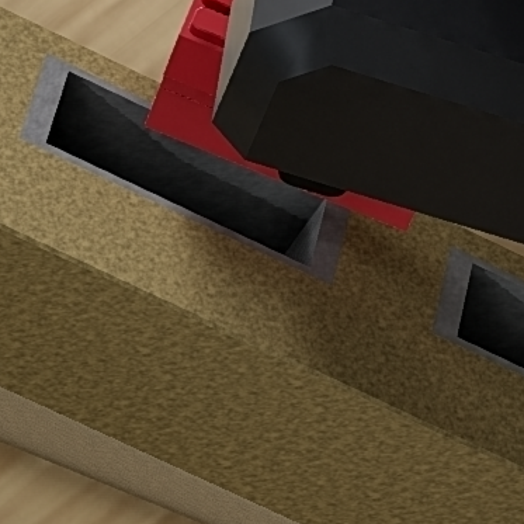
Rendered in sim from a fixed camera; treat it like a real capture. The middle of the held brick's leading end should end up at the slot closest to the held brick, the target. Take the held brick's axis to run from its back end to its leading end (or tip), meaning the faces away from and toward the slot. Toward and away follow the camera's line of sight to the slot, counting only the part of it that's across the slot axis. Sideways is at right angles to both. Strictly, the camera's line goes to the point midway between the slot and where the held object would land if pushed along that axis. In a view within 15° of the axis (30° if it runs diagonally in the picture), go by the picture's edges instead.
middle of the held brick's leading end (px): (286, 150)
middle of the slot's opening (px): (189, 169)
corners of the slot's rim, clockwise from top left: (68, 70), (328, 194), (310, 267), (45, 142)
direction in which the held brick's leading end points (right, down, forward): [-0.29, 0.67, 0.69]
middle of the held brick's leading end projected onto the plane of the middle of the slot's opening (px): (269, 173)

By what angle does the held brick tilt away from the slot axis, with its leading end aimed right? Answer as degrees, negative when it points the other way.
9.4

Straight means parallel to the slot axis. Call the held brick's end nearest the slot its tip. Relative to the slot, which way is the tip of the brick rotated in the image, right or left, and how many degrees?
Right, 9.4 degrees

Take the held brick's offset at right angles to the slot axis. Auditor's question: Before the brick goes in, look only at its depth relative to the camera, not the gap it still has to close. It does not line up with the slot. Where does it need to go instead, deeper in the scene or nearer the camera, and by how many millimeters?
Nearer the camera, 10.6 mm

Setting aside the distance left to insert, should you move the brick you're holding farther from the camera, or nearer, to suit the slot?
Nearer

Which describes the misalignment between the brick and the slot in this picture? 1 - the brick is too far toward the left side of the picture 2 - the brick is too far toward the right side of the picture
2

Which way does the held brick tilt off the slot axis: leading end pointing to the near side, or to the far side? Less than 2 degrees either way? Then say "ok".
ok

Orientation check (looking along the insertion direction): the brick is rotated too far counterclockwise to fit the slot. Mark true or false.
False

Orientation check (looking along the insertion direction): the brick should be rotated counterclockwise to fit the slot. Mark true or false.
True

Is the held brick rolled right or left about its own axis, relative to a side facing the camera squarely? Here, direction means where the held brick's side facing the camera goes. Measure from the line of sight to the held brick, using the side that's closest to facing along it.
right
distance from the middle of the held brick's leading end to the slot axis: 15.7 mm
